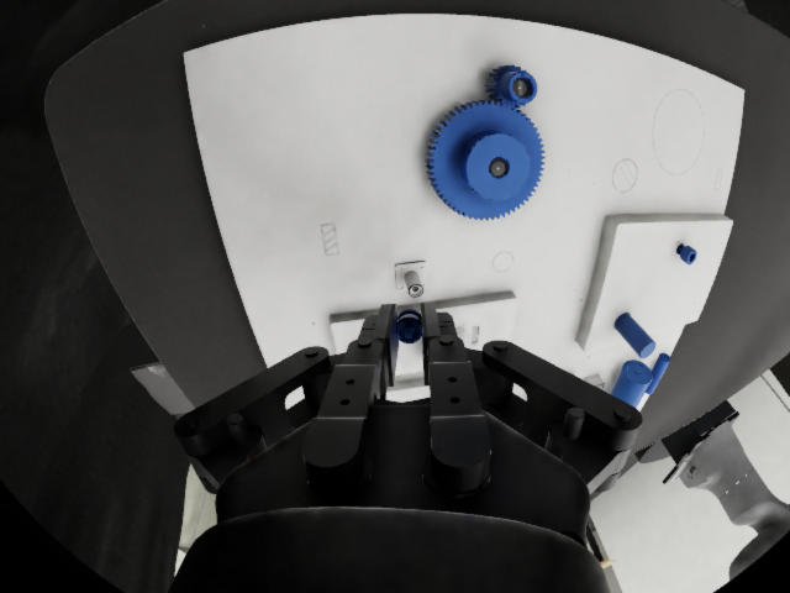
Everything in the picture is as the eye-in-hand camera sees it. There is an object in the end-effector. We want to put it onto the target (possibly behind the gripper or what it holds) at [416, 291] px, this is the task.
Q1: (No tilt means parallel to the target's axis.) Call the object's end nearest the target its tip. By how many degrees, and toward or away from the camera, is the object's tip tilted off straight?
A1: 25 degrees, away from the camera.
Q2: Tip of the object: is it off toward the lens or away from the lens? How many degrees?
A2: Away from the lens, 25°
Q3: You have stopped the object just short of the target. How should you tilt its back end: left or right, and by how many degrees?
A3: Right, 5°
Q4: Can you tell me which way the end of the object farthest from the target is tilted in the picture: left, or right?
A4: Left
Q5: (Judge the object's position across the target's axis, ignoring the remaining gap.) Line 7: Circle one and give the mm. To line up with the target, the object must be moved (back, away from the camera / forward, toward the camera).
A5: Forward, toward the camera, 2.3 mm
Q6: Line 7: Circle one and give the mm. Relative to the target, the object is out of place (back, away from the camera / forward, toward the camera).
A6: Back, away from the camera, 2.3 mm
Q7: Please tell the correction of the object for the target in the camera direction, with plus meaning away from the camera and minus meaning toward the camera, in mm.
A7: -2.3 mm
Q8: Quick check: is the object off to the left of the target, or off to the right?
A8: It's off to the left.
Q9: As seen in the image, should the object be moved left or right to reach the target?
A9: Right
